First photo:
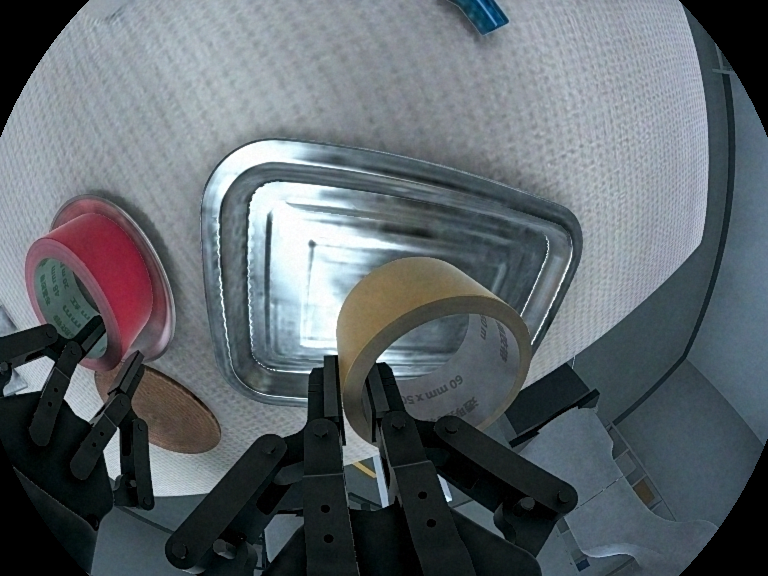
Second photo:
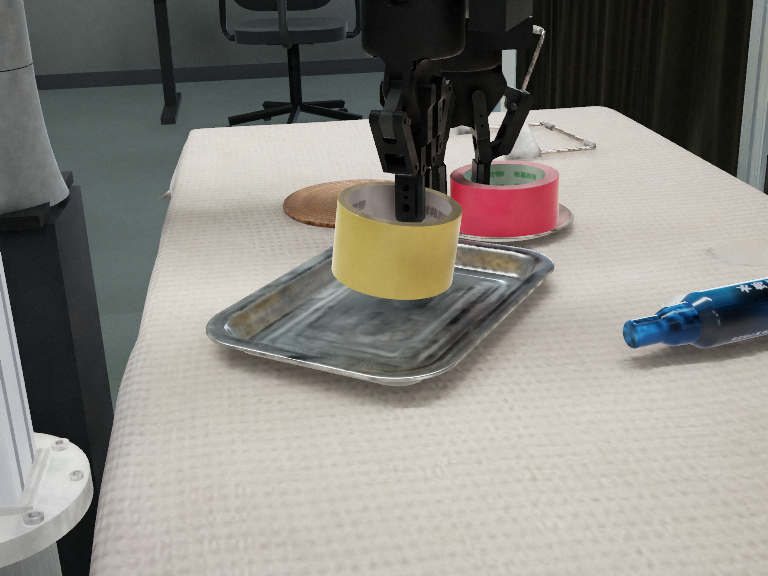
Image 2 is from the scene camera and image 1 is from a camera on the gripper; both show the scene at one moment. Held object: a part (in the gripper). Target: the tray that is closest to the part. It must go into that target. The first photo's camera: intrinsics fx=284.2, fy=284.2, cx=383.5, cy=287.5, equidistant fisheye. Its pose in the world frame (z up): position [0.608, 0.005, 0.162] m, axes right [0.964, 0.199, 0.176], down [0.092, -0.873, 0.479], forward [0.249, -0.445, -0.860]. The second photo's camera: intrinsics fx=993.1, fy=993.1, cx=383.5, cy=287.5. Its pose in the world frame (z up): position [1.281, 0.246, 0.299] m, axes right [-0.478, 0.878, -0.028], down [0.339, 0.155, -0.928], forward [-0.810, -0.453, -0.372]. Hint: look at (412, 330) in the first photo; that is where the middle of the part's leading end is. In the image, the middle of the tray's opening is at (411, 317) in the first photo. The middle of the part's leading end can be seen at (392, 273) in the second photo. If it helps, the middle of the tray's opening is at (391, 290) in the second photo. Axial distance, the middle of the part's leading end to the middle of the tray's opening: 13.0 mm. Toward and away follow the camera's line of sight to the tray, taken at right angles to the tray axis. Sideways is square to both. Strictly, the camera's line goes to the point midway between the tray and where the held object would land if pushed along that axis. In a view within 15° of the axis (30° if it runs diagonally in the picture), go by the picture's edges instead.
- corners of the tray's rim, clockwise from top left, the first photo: (223, 159), (582, 232), (502, 392), (237, 392)
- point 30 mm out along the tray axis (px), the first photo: (425, 348)
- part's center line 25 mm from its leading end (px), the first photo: (425, 352)
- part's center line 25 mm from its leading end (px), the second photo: (395, 242)
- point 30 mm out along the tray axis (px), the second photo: (390, 253)
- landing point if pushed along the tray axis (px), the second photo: (392, 289)
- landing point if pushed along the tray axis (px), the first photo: (407, 318)
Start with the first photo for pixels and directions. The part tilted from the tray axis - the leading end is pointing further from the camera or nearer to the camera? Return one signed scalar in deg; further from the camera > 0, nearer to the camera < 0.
7
